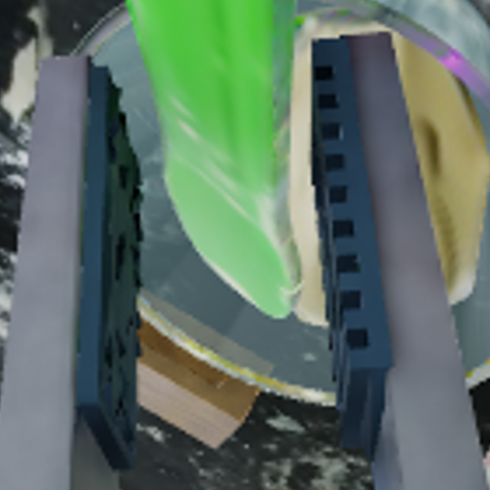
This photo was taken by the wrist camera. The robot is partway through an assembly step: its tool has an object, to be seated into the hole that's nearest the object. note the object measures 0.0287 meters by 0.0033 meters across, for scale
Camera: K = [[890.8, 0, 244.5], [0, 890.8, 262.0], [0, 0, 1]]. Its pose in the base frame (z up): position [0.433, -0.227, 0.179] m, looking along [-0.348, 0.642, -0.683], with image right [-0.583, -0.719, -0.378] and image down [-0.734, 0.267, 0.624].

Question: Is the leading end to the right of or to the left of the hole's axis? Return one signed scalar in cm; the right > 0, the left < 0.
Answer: 1.1
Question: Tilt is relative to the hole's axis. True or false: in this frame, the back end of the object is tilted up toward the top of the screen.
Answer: False
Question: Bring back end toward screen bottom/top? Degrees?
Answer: Toward screen top, 2°
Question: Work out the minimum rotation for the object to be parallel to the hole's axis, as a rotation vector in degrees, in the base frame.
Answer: [7, 1, -7]
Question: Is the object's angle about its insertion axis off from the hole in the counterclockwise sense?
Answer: No.
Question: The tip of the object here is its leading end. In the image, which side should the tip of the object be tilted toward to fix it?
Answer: Left
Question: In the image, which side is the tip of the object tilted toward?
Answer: Right
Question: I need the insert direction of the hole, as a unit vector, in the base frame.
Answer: [-0.47, 0.79, -0.40]
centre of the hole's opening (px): [171, 342]
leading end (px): [240, 284]
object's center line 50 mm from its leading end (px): [228, 202]
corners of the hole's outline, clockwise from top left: [124, 296], [236, 362], [220, 388], [107, 322]
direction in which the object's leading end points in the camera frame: [0.03, 0.27, 0.96]
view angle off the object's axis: 14°
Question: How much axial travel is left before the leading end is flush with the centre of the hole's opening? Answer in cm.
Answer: Unclear when looking along the axis: probably 4.1 to 6.5 cm. A side view would help.
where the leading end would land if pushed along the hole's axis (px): [213, 338]
